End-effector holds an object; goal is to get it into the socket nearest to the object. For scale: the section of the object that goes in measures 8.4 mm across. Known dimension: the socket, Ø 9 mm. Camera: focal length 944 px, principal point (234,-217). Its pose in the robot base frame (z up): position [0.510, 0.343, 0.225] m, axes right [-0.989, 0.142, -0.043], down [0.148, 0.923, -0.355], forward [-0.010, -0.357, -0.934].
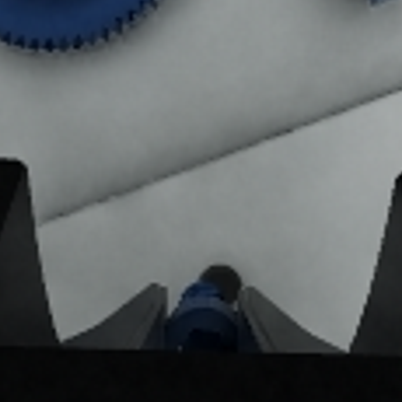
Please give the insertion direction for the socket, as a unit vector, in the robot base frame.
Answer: [0.00, 0.00, -1.00]

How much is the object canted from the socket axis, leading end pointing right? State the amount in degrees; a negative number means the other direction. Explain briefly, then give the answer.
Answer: Leading end at (201,306)
20 mm back along its center line: (200,337)
If it were straight, that would be at (192,327)
The difference has a component of 8.0 px right
At about 6.38 px/mm, that's 8.0 / 6.38 = 1.3 mm
Its rear end leans asin(1.3 / 20) = 4° that way, so its leading end points left
=> -4

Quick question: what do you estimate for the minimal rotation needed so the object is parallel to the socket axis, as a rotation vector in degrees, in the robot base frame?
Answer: [4, 3, 0]

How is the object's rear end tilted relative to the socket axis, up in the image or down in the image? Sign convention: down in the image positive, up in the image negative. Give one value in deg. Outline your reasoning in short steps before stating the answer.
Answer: Leading end at (201,306)
20 mm back along its center line: (200,337)
If it were straight, that would be at (192,327)
The difference has a component of 10.1 px down in the image
At about 7.3 px/mm, that's 10.1 / 7.3 = 1.4 mm
Its rear end leans asin(1.4 / 20) = 4° that way, so its leading end points up in the image
=> 4

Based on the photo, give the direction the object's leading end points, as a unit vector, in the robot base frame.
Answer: [0.05, -0.08, -1.00]

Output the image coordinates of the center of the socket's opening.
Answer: (219,290)

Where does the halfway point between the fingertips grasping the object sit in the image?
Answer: (197,309)

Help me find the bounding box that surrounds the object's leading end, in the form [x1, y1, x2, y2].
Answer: [179, 280, 224, 332]

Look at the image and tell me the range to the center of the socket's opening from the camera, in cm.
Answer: 20.8 cm

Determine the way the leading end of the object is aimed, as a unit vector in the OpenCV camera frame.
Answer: [-0.02, 0.29, 0.96]

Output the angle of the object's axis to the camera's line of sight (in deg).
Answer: 12 deg

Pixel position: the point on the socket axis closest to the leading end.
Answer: (213,305)

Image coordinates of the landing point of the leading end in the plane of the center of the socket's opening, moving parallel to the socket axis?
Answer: (208,291)
